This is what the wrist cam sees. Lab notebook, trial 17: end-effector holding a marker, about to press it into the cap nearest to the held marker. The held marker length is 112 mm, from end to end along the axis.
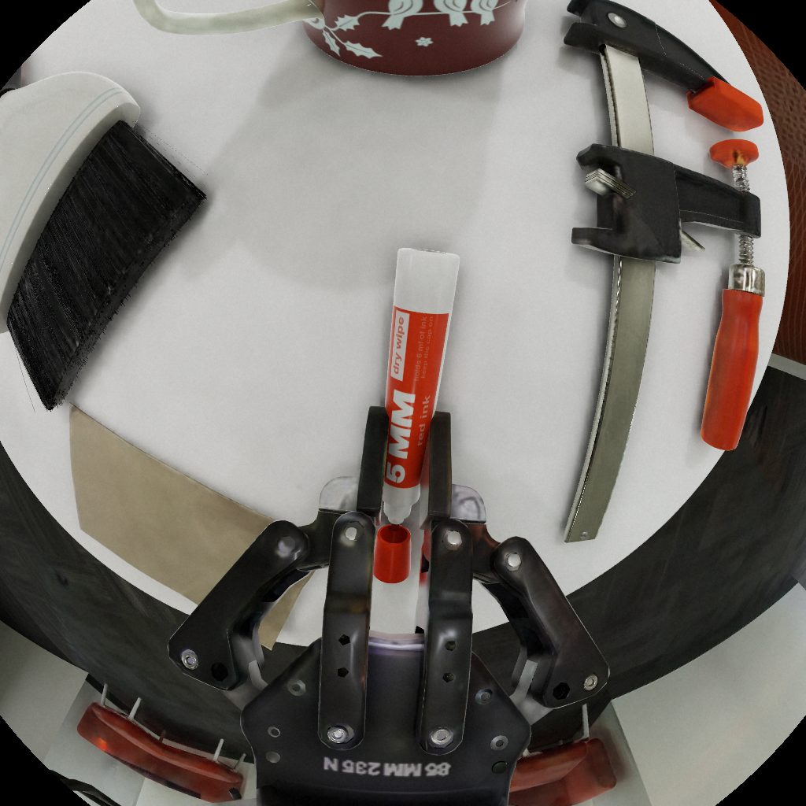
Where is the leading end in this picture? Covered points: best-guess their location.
(394, 528)
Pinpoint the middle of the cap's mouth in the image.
(394, 534)
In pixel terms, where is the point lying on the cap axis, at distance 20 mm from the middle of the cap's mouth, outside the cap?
(397, 497)
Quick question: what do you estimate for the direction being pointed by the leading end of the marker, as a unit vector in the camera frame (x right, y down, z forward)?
[-0.10, 0.88, 0.46]
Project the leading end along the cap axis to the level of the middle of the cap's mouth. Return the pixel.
(394, 531)
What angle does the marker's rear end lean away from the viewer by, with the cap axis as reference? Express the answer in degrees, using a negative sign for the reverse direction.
-8
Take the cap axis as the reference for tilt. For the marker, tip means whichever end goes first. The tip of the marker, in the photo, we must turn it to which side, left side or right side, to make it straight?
right
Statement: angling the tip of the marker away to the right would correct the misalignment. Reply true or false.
true
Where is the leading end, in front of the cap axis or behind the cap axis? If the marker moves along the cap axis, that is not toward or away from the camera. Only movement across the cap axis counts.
Behind
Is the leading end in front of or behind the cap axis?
Behind
